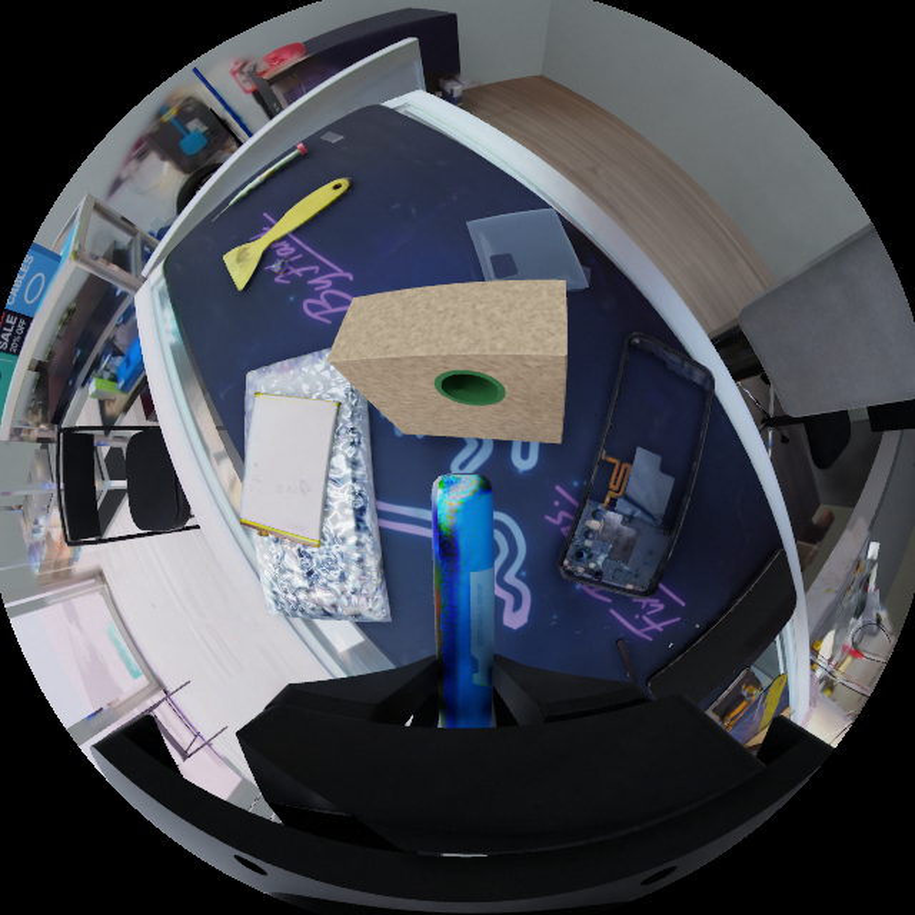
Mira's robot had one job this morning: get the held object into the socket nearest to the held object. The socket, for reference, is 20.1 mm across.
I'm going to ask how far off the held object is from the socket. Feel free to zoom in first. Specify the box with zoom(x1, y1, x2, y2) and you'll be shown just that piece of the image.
zoom(210, 330, 580, 700)
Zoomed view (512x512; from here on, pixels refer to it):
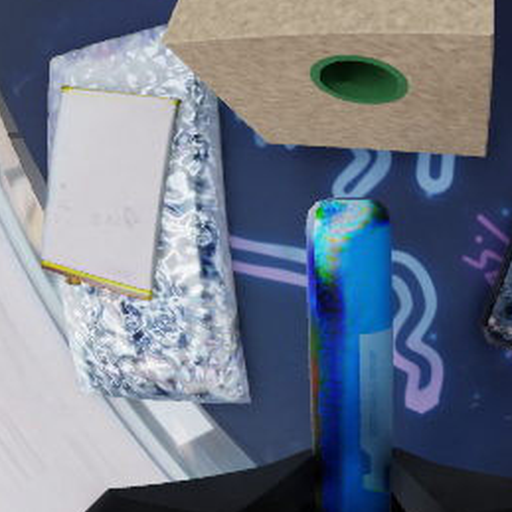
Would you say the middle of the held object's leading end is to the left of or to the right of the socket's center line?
Right
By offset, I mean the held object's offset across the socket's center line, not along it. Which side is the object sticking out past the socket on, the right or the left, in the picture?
right
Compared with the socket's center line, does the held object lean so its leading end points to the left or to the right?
Left
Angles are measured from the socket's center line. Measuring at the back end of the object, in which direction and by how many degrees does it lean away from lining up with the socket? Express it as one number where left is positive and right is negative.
-10.4°
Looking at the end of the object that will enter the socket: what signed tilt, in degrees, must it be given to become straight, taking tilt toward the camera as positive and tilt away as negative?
-11.0°
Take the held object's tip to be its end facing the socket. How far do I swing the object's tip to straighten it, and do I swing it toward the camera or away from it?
11.0°, away from the camera
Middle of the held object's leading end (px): (348, 197)
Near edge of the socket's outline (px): (361, 61)
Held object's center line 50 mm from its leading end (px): (350, 405)
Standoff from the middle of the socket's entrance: 29.8 mm
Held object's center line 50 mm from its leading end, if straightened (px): (311, 415)
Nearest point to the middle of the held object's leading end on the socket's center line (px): (339, 196)
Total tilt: 15.0°
